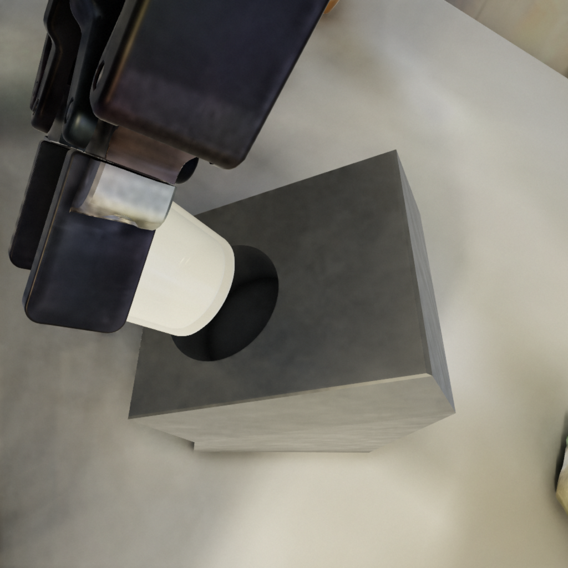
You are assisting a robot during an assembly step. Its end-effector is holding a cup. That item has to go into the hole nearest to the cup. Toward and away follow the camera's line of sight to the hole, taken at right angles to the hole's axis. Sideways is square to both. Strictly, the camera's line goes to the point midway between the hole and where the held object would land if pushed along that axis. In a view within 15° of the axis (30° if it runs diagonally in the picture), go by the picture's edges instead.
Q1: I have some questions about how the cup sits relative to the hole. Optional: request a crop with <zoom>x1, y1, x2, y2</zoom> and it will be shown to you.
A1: <zoom>100, 190, 300, 390</zoom>
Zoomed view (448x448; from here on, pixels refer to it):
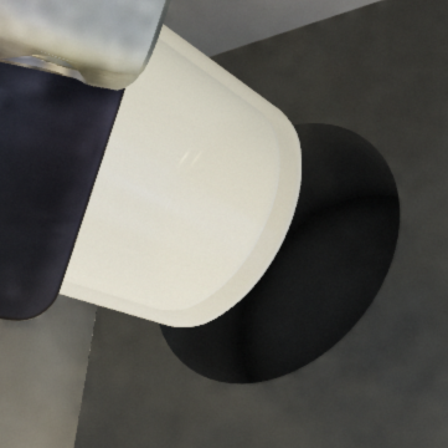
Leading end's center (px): (230, 219)
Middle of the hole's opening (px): (271, 246)
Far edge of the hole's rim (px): (196, 185)
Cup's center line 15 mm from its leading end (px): (142, 175)
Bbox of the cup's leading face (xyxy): [160, 115, 308, 330]
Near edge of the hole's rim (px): (361, 317)
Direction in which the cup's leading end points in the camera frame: [0.68, 0.40, 0.61]
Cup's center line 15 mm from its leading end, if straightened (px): (165, 167)
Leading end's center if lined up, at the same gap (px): (249, 228)
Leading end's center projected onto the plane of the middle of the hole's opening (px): (253, 237)
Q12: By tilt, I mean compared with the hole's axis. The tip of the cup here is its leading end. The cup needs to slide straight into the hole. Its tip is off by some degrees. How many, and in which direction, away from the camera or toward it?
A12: 14 degrees, toward the camera.
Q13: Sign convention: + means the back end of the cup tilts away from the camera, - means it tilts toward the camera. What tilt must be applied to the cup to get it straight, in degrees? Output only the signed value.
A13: -14
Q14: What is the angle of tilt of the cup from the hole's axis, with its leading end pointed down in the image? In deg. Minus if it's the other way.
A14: -11
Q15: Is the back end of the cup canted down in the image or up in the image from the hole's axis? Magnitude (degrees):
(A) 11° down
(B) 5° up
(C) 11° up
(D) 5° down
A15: A
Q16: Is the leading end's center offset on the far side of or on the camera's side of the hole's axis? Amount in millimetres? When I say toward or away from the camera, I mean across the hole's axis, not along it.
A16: 4.1 mm to the far side
